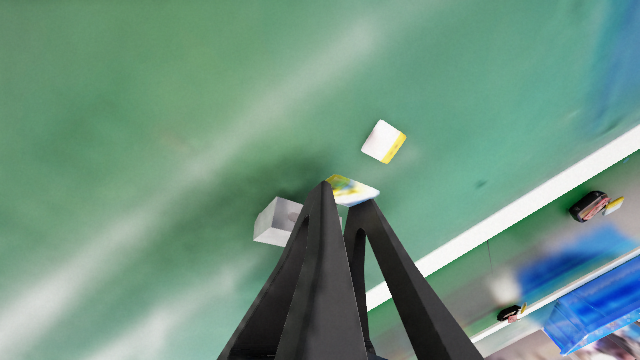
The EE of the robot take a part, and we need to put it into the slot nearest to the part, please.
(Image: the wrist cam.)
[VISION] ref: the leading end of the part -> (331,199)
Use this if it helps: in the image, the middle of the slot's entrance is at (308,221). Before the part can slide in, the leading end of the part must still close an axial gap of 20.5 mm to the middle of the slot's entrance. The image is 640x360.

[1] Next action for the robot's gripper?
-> Swing the part's tail end 2.8° up in the image and 5.4° away from the camera, pivoting on its leading end. Shift the part 3.8 mm down in the image and 4.6 mm towards the camera. Then slide it straight in.
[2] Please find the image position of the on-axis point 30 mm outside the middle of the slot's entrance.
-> (341,202)
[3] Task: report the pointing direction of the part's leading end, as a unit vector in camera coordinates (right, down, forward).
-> [-0.49, 0.37, 0.79]
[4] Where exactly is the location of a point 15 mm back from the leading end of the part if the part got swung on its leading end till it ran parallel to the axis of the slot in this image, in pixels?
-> (350,187)
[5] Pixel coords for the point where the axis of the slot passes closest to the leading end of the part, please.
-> (329,209)
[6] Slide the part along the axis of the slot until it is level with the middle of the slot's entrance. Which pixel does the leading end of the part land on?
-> (311,211)
